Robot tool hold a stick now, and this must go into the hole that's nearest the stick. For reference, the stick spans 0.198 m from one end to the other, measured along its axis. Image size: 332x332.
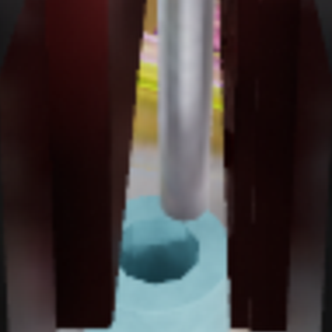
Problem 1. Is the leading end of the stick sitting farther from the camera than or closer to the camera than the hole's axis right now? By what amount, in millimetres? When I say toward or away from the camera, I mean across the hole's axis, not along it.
7 mm farther
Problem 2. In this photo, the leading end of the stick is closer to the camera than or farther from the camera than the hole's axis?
farther
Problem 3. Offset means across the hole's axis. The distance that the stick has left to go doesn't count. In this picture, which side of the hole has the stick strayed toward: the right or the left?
It has strayed toward the right.
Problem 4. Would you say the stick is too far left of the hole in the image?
No
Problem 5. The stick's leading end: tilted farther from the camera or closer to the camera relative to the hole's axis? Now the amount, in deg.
8° farther
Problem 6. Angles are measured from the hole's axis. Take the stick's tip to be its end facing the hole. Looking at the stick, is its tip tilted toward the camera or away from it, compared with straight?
away
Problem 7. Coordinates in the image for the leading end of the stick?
(184, 201)
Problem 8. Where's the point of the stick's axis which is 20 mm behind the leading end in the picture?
(185, 106)
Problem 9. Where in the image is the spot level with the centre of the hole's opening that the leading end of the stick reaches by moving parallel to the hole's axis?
(184, 208)
